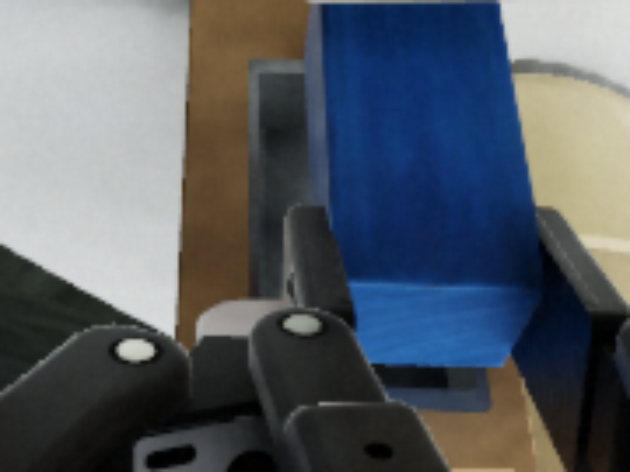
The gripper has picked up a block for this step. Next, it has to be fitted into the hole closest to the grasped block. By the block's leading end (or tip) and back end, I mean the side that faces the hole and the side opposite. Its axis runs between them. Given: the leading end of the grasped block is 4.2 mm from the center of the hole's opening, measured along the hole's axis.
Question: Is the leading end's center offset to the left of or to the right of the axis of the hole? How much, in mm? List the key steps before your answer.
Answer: Leading end at [394, 196], hole at [355, 212]
Gap along the axis ≈ 4.2 mm
Pushed straight in, it lands at [390, 210]
Its miss has a component of 33.7 px right
Scale that way ≈ 5.9 px/mm
Offset = 33.7 / 5.9 = 5.7 mm
Final answer: 5.7 mm right
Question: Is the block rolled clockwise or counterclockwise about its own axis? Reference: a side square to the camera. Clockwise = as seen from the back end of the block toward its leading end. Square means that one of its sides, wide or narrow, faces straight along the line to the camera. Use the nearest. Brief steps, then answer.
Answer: Across its leading end, its midline runs from [309, 194] to [479, 198]
Square to the camera, that would run from [312, 171] to [478, 222]
So it's rolled about 19° counterclockwise
Final answer: Counterclockwise
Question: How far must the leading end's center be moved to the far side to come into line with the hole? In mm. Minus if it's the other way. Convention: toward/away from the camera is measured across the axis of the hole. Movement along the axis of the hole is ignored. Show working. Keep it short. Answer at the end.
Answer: Leading end at [394, 196], hole at [355, 212]
Gap along the axis ≈ 4.2 mm
Pushed straight in, it lands at [390, 210]
Its miss has a component of 11.2 px to the far side
Scale that way ≈ 4.64 px/mm
Offset = 11.2 / 4.64 = 2.4 mm
Final answer: -2.4
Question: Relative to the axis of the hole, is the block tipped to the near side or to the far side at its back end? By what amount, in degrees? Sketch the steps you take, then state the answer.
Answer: If it were straight, the block would be seen about 38° from end-on
It's seen about 31° from end-on
Its back end leans 38 - 31 = 7° to the near side, so its leading end points to the far side
Final answer: 7° to the near side
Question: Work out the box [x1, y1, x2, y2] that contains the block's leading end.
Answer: [303, 52, 504, 370]
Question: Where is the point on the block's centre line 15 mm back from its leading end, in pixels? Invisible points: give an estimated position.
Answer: [408, 150]
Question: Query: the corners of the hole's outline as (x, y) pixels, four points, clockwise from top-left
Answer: [257, 71], [430, 78], [478, 391], [261, 381]
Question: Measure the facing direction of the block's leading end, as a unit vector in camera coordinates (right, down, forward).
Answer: [0.02, 0.58, 0.81]
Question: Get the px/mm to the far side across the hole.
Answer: 4.7
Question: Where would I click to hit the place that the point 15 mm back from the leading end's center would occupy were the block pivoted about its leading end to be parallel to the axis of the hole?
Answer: [409, 141]
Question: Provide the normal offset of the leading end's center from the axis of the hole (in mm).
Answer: 6.2
